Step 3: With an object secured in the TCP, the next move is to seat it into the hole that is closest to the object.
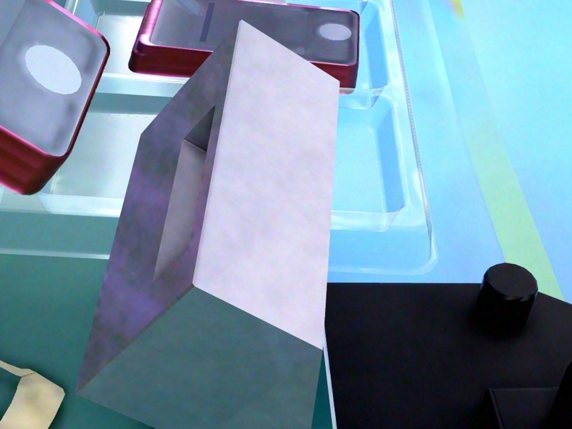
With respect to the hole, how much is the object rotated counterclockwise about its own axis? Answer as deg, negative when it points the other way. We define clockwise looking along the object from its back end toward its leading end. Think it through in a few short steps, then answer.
Across its leading end, its midline runs from (61,138) to (93,100)
Matched to the hole, that would run from (62,137) to (93,100)
So it's rolled about 2° counterclockwise
Final answer: 2
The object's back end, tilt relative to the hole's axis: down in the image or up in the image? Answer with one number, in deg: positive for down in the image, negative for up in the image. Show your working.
Leading end at (77,119)
10 mm back along its center line: (43,98)
If it were straight, that would be at (42,100)
The difference has a component of 2.3 px up in the image
At about 3.97 px/mm, that's 2.3 / 3.97 = 0.6 mm
Its back end leans asin(0.6 / 10) = 3° that way, so its leading end points down in the image
Final answer: -3
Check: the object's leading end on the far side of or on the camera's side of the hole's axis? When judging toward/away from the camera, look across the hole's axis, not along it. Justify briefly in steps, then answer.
Leading end at (77,119), hole at (185,189)
Gap along the axis ≈ 32.2 mm
Pushed straight in, it lands at (184,177)
Its miss has a component of 6.6 px away from the camera
Scale that way ≈ 1.1 px/mm
Offset = 6.6 / 1.1 = 6.0 mm
Final answer: Far side
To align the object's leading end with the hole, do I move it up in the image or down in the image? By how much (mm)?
2.6 mm down
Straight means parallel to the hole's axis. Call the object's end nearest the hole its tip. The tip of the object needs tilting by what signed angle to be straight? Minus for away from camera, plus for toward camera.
-2°
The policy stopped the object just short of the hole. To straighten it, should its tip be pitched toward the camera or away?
Its tip should be pitched away from the camera.
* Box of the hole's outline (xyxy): [151, 103, 215, 283]
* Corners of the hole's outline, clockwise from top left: (215,103), (188,248), (151,283), (182,139)
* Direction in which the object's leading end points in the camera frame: [0.79, 0.50, 0.36]
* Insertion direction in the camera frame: [0.81, 0.45, 0.39]
